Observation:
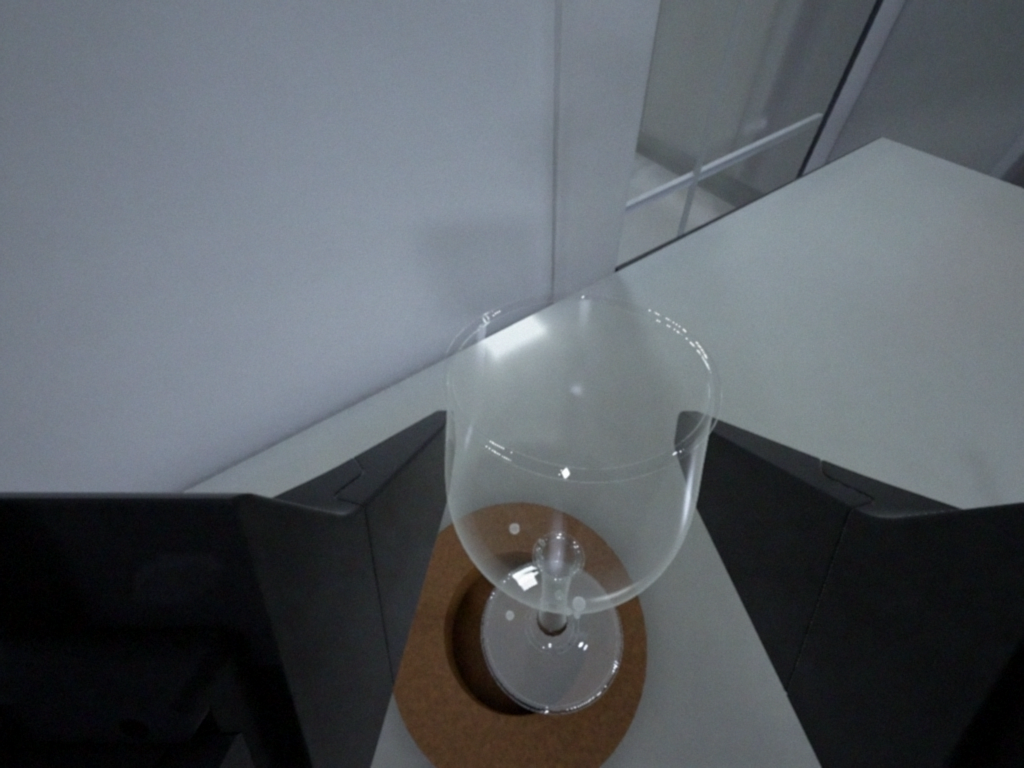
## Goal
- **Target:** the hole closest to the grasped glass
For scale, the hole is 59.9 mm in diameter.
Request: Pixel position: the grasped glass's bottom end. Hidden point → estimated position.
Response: [551, 629]
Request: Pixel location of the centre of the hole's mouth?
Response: [515, 626]
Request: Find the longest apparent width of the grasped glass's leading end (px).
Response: 156 px
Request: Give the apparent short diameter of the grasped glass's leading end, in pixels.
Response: 139 px
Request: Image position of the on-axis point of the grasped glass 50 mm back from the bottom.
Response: [556, 576]
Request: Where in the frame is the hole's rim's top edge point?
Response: [515, 551]
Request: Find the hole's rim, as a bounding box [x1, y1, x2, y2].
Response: [444, 551, 588, 716]
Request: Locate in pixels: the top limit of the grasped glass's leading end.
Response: [547, 561]
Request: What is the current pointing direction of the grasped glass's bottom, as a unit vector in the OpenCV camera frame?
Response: [0.03, 0.73, 0.69]
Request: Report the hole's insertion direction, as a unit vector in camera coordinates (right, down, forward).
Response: [0.06, 0.59, 0.81]
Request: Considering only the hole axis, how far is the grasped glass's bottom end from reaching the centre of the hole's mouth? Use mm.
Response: Unclear from nearly end-on: roughly 0 to 10 mm. A side view would settle it.
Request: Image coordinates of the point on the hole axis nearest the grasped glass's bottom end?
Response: [514, 624]
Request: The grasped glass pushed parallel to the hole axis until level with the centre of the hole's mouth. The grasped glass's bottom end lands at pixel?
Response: [550, 631]
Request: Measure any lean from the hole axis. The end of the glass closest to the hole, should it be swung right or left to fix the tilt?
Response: It should be swung right.
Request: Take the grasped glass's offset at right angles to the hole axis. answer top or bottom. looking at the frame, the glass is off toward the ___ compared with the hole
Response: bottom
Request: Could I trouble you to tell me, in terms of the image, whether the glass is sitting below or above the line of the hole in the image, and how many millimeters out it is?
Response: Below, 2.0 mm
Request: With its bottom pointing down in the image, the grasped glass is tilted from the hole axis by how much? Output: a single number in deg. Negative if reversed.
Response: +11
